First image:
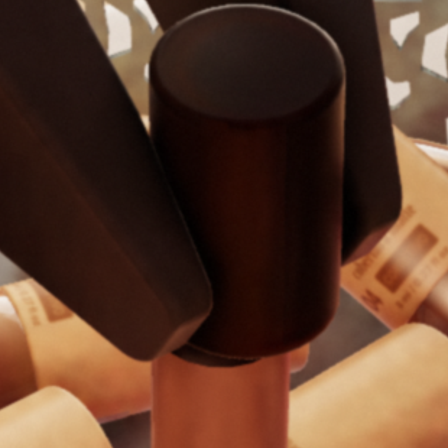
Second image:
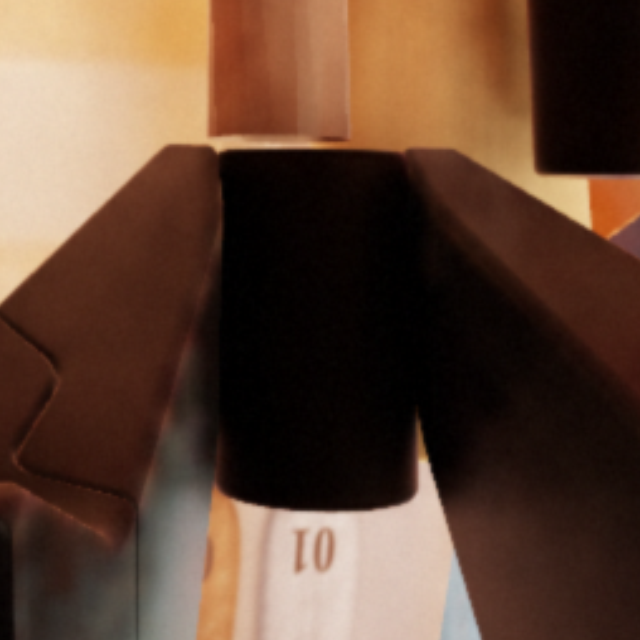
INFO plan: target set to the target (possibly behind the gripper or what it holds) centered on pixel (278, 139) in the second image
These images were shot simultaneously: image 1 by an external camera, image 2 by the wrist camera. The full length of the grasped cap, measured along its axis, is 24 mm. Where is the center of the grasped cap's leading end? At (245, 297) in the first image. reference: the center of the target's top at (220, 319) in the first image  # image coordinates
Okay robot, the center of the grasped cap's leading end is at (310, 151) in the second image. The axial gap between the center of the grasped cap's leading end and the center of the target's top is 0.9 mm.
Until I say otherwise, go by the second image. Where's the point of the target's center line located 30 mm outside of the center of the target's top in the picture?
(283, 575)
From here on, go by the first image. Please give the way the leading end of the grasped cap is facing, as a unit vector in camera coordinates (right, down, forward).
[-0.01, 0.77, 0.64]
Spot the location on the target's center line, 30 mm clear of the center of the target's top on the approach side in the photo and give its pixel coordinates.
(225, 18)
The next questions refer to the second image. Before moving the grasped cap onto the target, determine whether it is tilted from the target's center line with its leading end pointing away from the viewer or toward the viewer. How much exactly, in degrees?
0.7 degrees toward
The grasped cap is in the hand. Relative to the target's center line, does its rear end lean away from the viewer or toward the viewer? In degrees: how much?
0.7 degrees away
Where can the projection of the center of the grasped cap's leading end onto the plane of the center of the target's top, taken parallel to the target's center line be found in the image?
(310, 139)
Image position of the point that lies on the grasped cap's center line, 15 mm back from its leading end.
(314, 361)
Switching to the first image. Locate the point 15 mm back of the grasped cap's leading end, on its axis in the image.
(249, 152)
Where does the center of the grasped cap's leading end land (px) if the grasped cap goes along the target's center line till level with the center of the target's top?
(245, 305)
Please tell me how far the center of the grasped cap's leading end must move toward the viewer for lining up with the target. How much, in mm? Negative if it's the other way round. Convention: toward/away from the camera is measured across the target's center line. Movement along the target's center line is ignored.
1.6
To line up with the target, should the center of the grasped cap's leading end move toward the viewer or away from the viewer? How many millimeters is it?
1.6 mm toward
